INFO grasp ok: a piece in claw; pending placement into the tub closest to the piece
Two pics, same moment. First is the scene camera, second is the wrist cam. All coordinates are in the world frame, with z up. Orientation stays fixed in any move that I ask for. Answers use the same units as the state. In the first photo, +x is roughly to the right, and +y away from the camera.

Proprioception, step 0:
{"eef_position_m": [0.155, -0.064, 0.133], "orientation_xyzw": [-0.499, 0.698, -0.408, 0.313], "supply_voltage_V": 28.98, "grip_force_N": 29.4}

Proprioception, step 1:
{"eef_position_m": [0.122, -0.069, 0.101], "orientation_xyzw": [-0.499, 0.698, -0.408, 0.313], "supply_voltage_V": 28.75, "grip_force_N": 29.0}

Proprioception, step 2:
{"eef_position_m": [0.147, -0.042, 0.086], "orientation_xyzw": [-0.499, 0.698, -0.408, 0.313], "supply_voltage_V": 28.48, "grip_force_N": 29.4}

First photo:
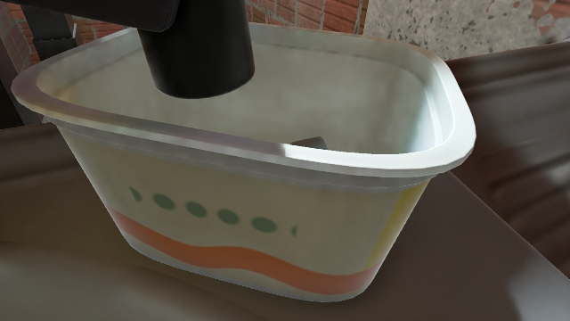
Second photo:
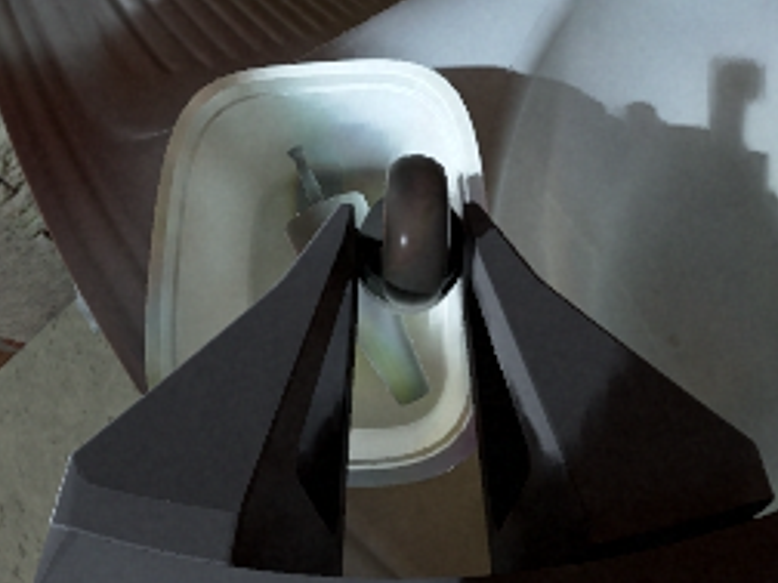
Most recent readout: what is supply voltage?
28.48 V
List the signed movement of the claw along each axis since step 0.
[-0.008, 0.022, -0.047]
